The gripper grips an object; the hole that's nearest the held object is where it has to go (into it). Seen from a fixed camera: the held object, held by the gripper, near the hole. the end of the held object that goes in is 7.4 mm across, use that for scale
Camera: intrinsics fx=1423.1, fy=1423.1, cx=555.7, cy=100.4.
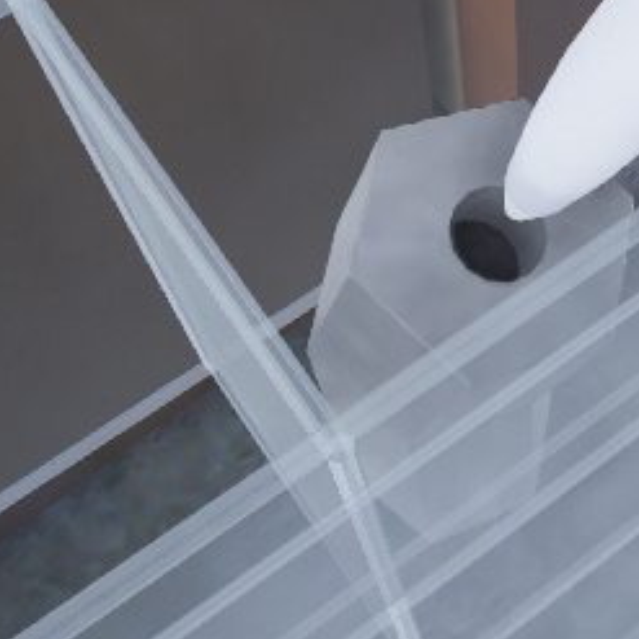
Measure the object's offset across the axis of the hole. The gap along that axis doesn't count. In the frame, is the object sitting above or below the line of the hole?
Above
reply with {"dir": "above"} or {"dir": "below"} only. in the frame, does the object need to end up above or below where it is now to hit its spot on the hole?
{"dir": "below"}
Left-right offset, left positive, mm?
-2 mm
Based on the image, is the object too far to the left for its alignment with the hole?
No
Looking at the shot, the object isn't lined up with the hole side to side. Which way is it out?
Right
